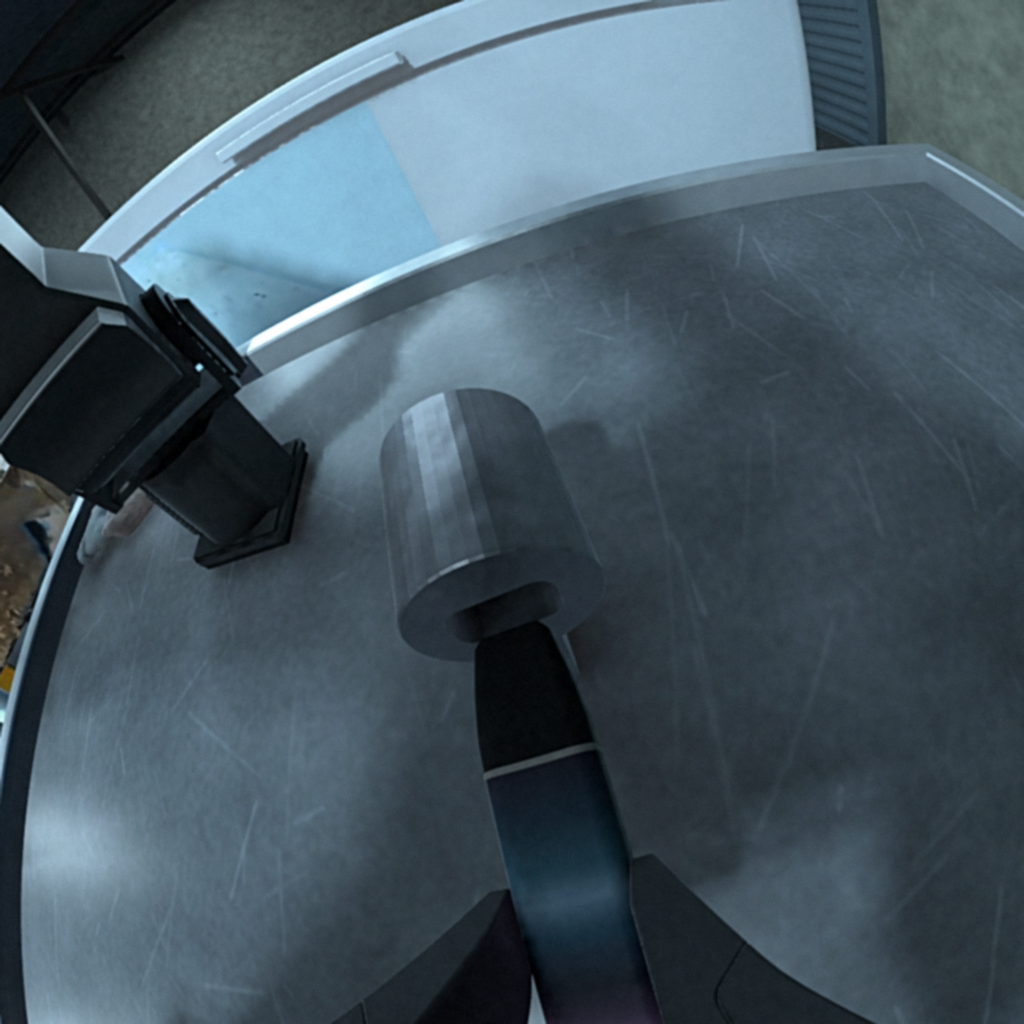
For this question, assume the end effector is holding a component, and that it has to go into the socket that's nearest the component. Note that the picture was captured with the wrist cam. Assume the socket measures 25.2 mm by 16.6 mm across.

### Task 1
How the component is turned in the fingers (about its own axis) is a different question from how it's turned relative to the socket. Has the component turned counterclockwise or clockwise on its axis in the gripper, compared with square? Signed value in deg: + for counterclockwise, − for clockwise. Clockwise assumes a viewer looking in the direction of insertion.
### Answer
+1.1
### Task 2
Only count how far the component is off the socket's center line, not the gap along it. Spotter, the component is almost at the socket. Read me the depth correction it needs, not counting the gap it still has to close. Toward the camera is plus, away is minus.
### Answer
-4 mm
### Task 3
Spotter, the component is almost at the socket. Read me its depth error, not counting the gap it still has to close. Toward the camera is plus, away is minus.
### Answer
+4 mm
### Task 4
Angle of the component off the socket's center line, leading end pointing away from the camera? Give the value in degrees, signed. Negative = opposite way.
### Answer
-1.9
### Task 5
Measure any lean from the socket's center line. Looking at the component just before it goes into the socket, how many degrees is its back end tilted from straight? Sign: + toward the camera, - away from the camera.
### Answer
-1.9°
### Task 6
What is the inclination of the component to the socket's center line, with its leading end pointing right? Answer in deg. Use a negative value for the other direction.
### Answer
+1.3
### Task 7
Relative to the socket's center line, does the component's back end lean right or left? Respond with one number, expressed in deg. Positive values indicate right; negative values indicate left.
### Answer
-1.3
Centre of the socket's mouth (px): (504, 614)
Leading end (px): (510, 633)
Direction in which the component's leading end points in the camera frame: [-0.22, -0.77, 0.60]
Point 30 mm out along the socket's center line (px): (541, 748)
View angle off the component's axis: 65.9 degrees
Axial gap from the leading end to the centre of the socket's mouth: 7 mm
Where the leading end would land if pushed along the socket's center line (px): (503, 606)
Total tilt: 2.3 degrees
